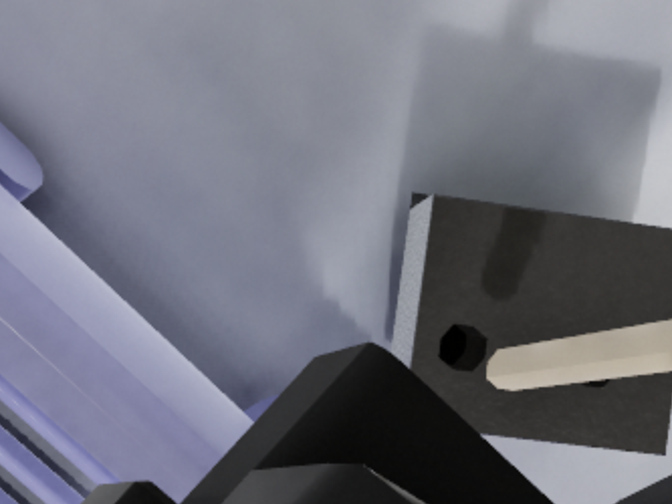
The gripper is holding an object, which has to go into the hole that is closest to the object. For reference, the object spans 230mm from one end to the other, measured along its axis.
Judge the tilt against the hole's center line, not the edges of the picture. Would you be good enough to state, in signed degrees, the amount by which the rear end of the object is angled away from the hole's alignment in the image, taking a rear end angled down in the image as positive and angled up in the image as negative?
-5°
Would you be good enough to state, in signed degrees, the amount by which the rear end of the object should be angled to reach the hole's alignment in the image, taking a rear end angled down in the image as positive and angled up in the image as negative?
+5°
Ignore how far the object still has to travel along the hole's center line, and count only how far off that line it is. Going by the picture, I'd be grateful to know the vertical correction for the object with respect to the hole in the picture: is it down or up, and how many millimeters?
Up, 3 mm
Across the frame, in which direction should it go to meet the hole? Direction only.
left
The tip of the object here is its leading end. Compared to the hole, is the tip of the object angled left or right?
Left.
